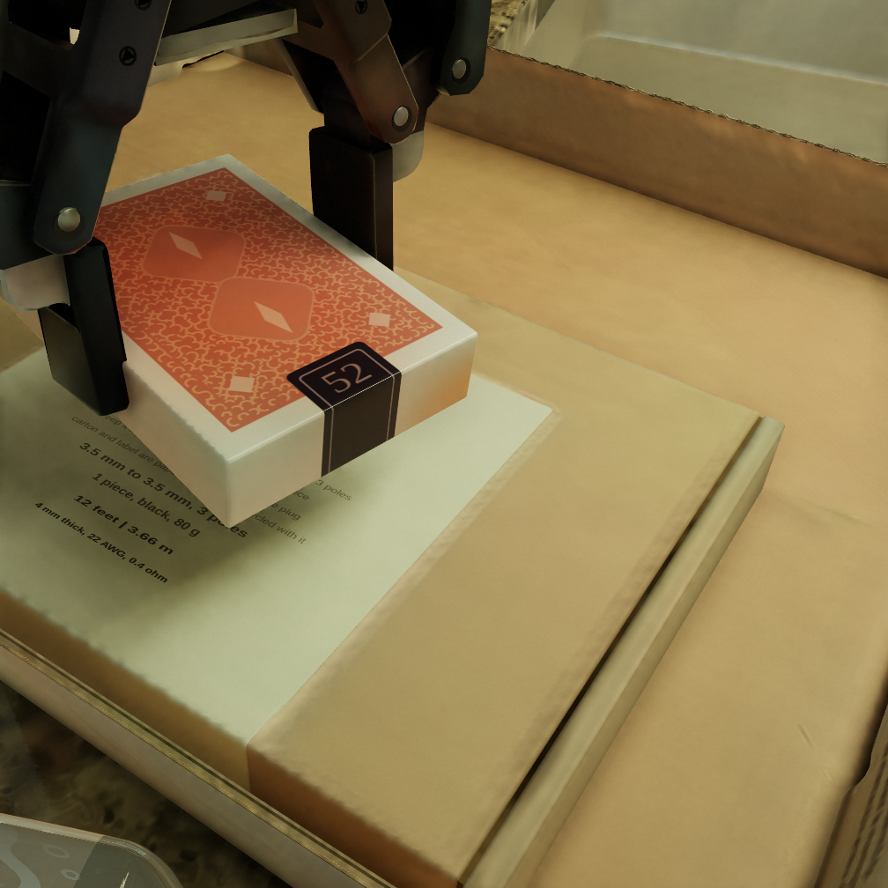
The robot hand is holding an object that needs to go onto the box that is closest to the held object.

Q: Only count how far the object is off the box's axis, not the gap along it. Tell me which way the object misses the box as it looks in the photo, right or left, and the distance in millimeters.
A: Left, 8 millimeters
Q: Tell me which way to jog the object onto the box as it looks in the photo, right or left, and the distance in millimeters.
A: Right, 8 millimeters
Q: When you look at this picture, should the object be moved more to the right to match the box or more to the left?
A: right
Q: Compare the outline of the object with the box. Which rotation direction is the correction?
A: Counterclockwise
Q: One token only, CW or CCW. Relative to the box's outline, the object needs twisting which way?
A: CCW
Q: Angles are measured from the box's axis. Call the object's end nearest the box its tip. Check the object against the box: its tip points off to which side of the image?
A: Left
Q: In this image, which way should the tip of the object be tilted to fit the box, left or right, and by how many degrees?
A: Right, 3 degrees
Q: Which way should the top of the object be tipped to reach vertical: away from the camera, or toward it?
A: away
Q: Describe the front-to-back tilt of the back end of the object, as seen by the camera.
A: Leaning toward the camera
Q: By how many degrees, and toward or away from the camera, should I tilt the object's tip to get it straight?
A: 3 degrees, toward the camera.
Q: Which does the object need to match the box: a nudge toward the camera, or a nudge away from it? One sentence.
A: It needs a nudge away from the camera.
